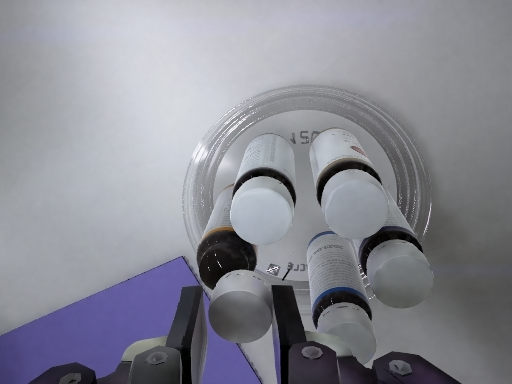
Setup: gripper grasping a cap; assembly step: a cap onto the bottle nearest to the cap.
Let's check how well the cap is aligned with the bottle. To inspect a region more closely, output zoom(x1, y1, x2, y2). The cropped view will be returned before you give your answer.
zoom(170, 200, 310, 340)
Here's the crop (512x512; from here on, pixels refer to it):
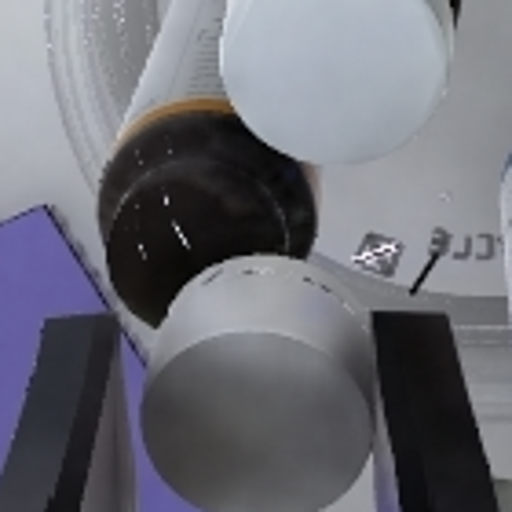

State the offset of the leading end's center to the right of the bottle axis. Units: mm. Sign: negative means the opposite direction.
9

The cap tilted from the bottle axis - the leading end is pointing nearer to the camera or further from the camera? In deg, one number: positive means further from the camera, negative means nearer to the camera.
-1

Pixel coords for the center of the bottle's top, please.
(194, 262)

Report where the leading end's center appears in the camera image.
(267, 345)

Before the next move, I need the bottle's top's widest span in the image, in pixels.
179

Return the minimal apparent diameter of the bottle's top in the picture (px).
155

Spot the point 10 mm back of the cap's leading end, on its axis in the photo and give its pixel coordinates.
(259, 408)

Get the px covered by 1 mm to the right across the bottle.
9.8

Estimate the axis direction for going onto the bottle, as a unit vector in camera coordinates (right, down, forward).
[0.06, -0.34, 0.94]

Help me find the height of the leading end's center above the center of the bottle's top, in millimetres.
9

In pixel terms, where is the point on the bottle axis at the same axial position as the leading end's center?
(182, 308)

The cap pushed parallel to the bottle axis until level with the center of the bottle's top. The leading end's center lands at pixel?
(275, 298)

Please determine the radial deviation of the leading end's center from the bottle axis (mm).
9
